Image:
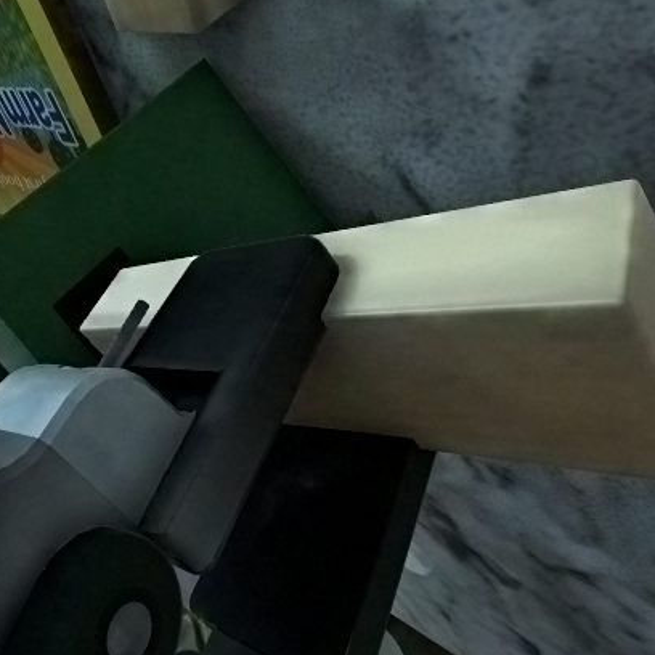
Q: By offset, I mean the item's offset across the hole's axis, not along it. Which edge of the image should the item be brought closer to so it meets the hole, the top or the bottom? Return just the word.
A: top
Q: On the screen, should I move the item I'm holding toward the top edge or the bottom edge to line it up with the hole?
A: top
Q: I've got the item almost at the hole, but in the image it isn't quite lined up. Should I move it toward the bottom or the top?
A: top
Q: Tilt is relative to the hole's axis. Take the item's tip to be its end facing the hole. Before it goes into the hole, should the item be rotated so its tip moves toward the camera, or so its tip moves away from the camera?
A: It should be rotated so its tip moves away from the camera.
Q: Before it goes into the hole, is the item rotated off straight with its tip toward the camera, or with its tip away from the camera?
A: It's rotated with its tip toward the camera.
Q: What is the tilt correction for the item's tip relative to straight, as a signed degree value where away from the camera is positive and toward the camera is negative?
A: +15°
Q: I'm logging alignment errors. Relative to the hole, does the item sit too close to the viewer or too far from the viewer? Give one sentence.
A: It sits too close to the viewer.
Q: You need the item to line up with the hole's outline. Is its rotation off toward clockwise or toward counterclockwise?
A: It's off toward counterclockwise.
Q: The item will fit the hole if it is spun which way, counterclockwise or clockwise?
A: clockwise
